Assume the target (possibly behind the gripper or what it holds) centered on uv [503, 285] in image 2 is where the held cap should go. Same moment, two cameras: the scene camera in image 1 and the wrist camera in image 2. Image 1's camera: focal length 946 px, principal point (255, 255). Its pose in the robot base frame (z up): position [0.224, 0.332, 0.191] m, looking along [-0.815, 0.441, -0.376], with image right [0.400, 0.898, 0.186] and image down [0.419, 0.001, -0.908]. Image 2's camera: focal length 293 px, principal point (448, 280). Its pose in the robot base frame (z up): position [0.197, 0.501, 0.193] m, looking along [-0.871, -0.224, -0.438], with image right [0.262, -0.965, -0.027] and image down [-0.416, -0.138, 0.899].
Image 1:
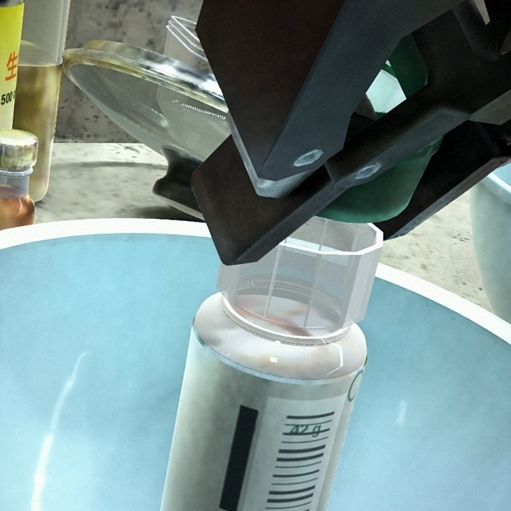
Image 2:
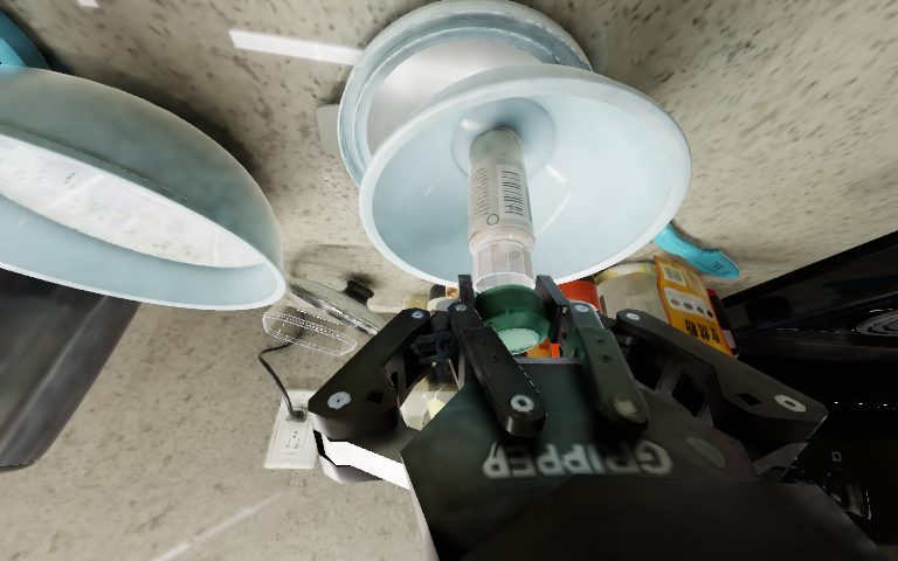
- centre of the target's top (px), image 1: (307, 222)
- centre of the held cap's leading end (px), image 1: (320, 168)
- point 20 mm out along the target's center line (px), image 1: (327, 134)
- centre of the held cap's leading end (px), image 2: (504, 306)
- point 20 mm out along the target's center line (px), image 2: (505, 319)
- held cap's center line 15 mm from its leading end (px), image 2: (509, 329)
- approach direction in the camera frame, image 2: [0.03, -0.90, 0.44]
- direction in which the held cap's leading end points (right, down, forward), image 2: [-0.06, -0.75, 0.66]
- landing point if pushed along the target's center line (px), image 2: (502, 285)
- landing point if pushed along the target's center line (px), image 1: (308, 222)
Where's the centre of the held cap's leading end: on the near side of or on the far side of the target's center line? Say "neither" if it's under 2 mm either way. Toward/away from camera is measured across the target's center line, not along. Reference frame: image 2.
neither
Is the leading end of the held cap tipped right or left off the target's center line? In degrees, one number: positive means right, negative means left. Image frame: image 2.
-7.8
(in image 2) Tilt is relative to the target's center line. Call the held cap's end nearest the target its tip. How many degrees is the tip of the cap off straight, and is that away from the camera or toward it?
14.2°, away from the camera
